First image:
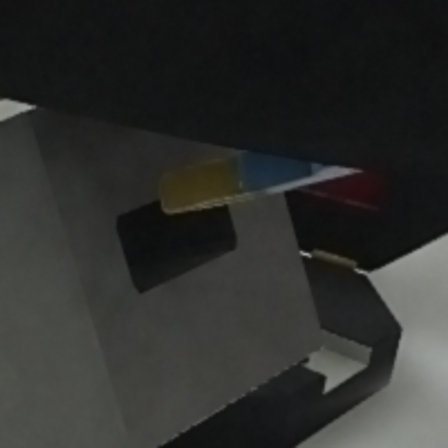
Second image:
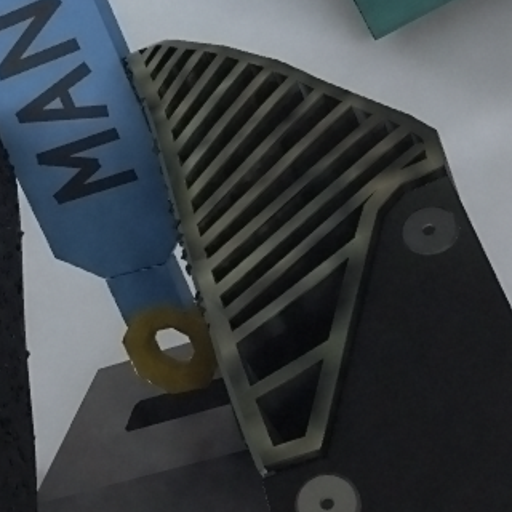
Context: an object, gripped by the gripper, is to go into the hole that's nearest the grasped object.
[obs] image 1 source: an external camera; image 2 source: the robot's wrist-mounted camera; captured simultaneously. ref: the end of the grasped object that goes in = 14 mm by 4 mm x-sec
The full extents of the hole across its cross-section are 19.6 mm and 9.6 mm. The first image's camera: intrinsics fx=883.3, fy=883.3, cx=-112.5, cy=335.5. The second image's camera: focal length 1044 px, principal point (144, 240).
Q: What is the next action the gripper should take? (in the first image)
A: Turn the object 10° anticlockwise, as seen from its rear end. Move the object 4 mm toward the bottom of the picture and 4 mm further from the camera. Then slide it straight in.
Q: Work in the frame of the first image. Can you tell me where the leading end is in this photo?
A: (178, 195)
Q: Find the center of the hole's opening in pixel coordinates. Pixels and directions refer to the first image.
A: (179, 233)
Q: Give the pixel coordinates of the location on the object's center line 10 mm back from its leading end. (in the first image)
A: (252, 175)
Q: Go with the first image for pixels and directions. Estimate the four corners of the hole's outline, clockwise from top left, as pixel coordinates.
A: (113, 218), (219, 175), (239, 247), (136, 296)
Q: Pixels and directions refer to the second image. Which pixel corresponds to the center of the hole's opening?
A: (187, 400)
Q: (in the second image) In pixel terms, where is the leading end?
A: (193, 385)
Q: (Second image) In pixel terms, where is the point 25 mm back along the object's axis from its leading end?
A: (124, 234)
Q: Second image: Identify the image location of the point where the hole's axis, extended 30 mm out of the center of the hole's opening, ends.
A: (110, 225)
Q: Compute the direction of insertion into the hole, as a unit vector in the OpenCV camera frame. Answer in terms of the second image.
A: [0.38, 0.89, 0.26]
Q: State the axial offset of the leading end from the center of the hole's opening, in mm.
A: 5
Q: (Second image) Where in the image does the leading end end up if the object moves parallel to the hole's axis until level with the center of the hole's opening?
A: (204, 411)
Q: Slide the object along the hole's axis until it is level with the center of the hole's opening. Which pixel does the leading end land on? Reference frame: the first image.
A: (148, 202)
